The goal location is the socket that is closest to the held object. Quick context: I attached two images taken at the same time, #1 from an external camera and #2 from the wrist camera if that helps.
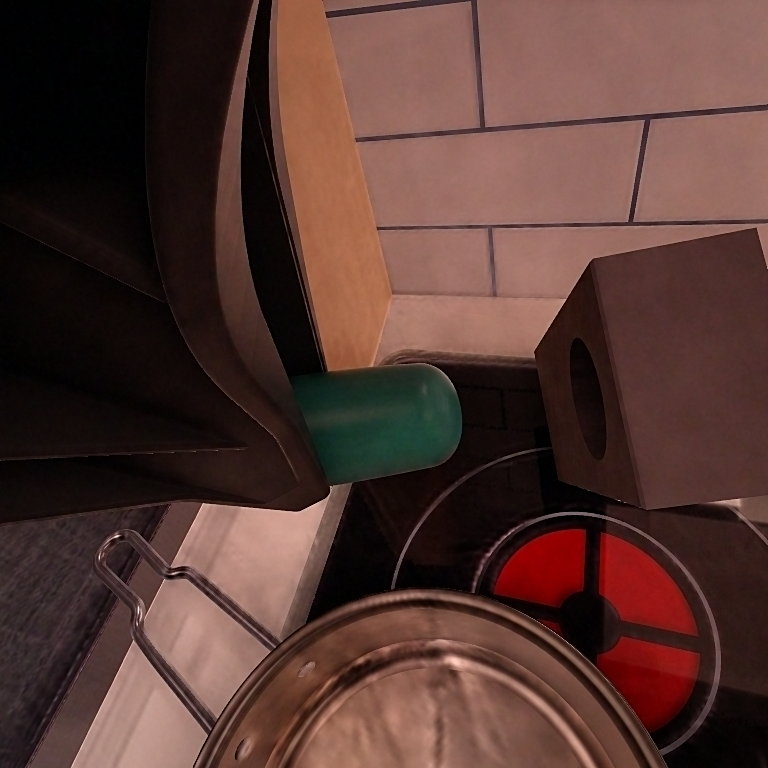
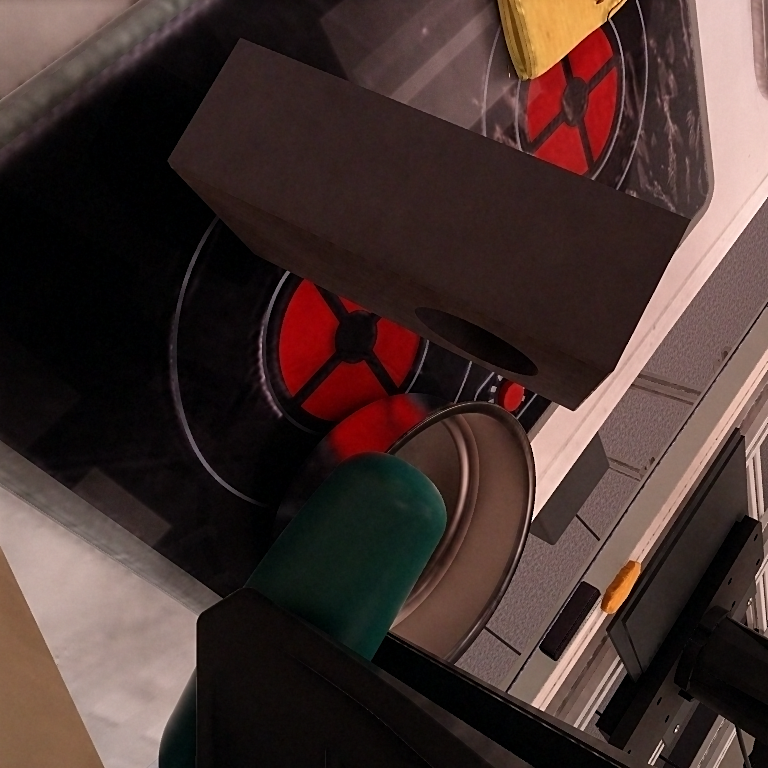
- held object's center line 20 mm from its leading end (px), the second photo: (352, 560)
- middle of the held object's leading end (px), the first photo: (460, 409)
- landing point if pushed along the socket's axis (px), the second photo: (476, 340)
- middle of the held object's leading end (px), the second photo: (410, 464)
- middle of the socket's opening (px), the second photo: (475, 342)
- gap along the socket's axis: 0.0258 m
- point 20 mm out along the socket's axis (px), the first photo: (489, 413)
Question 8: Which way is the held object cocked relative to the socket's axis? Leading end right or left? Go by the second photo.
right
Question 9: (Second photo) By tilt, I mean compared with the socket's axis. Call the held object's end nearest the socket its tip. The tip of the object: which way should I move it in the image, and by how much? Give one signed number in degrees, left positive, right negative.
3°
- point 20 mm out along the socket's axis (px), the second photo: (425, 436)
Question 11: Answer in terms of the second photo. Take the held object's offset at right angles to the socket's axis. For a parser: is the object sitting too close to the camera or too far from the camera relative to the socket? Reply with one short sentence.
It is too close to the camera.
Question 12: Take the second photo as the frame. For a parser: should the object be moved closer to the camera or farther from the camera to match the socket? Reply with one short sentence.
It should be moved farther from the camera.
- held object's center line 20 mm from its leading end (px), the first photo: (371, 422)
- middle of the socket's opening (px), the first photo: (586, 398)
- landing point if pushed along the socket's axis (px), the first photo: (584, 389)
